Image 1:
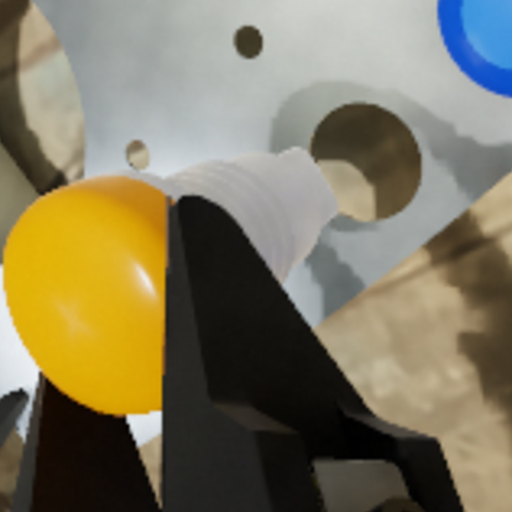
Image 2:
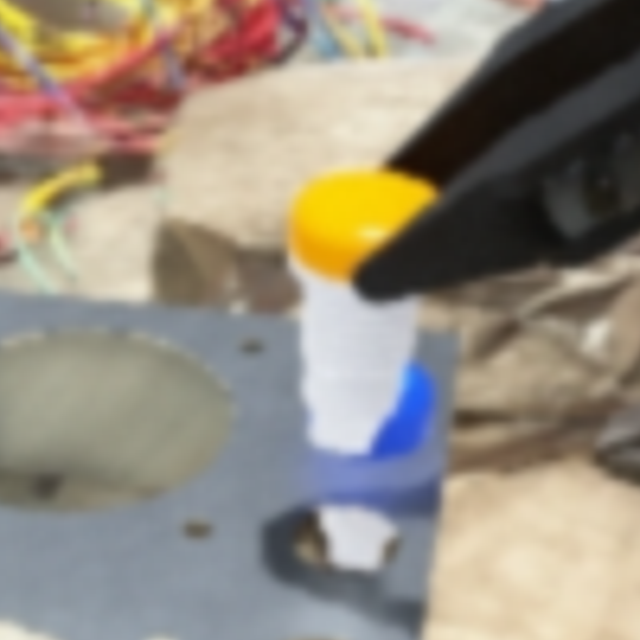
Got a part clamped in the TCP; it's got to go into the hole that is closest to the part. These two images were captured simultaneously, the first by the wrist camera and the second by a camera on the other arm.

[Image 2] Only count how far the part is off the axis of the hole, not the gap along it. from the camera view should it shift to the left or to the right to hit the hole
to the right
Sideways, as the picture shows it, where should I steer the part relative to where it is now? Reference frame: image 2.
Further right
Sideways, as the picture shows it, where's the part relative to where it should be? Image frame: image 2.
Too far left
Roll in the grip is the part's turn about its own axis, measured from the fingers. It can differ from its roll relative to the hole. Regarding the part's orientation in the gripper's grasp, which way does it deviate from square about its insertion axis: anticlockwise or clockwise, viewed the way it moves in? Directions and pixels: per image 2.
Clockwise
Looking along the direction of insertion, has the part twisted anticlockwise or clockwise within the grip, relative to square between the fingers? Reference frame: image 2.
clockwise
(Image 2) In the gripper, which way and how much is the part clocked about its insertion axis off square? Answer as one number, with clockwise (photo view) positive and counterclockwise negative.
14°
